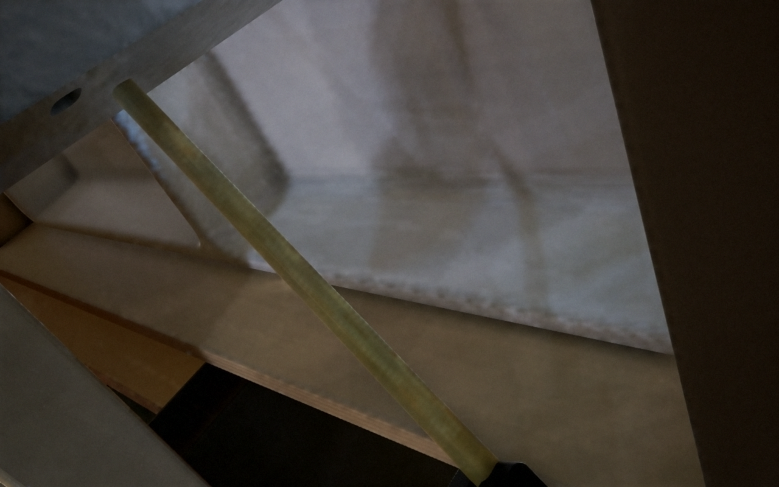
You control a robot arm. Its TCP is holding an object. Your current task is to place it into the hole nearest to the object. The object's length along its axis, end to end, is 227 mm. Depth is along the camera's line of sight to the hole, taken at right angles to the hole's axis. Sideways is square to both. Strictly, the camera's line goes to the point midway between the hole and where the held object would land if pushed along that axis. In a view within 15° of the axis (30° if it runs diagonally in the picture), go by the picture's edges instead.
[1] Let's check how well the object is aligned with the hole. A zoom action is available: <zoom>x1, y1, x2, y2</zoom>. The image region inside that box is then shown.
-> <zoom>0, 0, 260, 260</zoom>
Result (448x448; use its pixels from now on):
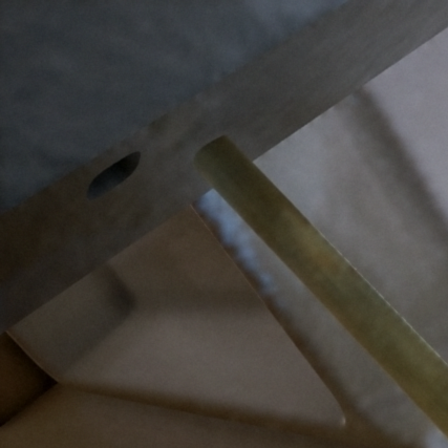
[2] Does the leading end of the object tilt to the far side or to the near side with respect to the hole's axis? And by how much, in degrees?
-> far side, 5°
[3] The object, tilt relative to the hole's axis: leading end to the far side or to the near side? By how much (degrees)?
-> far side, 5°
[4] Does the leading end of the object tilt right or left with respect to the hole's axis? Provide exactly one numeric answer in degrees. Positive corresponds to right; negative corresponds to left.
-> 1
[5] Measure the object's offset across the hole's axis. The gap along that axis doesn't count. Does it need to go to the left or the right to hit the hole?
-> left
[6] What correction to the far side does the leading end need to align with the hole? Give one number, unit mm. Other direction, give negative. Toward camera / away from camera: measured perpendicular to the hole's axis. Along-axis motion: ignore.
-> -7.7
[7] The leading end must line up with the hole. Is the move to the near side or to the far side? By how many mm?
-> near side, 7.7 mm
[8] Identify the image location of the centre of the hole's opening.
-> (113, 175)
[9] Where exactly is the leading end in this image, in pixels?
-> (210, 151)
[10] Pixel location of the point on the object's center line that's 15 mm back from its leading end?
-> (320, 267)
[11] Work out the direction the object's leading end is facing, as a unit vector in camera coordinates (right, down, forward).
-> [-0.67, -0.73, -0.12]
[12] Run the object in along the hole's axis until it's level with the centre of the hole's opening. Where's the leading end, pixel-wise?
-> (197, 137)
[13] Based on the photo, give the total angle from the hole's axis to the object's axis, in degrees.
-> 5°
